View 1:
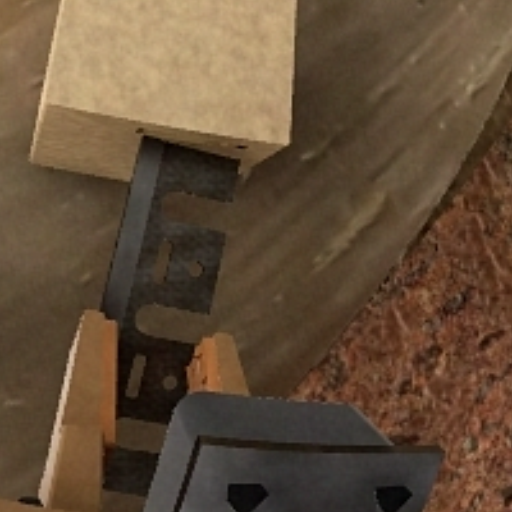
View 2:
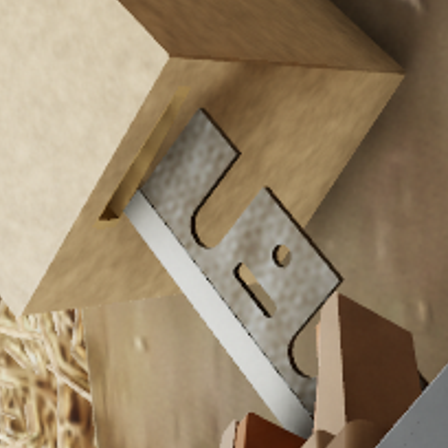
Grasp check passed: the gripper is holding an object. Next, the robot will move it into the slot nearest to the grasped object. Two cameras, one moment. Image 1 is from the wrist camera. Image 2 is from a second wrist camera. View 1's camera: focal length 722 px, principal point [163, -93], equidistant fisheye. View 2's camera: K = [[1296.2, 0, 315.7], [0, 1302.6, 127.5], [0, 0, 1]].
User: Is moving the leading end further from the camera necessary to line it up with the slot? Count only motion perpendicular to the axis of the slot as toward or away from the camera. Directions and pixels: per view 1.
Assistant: no

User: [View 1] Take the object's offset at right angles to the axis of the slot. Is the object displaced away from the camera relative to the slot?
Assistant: Yes

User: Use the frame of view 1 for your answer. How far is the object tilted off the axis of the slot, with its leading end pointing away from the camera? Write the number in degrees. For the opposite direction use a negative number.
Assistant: -1

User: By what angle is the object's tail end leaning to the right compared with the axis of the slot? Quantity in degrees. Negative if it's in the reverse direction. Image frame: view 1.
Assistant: -5

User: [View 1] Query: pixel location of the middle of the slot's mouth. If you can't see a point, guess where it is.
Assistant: [192, 139]

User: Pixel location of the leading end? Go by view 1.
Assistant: [191, 148]

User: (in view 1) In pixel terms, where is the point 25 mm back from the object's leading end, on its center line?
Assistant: [169, 249]

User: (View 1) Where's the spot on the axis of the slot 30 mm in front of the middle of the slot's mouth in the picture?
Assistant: [177, 265]

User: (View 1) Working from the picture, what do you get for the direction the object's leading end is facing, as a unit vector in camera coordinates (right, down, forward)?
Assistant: [0.21, -0.82, 0.53]

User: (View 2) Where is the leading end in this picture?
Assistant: [163, 160]

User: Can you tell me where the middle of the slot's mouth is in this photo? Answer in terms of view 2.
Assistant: [143, 159]

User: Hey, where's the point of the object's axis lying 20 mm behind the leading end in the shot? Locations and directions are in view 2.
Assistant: [231, 247]

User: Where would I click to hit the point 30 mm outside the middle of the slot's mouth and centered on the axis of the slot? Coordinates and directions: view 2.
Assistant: [250, 282]

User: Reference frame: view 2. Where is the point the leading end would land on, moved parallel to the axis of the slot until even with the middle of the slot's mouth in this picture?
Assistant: [159, 156]

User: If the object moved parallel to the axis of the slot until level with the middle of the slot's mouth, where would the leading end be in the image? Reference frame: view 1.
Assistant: [191, 143]

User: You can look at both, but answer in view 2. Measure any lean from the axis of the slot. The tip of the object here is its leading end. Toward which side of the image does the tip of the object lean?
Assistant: Right

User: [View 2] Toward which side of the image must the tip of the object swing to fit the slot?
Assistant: Left

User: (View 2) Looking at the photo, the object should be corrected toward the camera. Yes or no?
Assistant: Yes

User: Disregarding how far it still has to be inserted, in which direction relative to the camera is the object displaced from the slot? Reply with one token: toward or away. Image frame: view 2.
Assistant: away
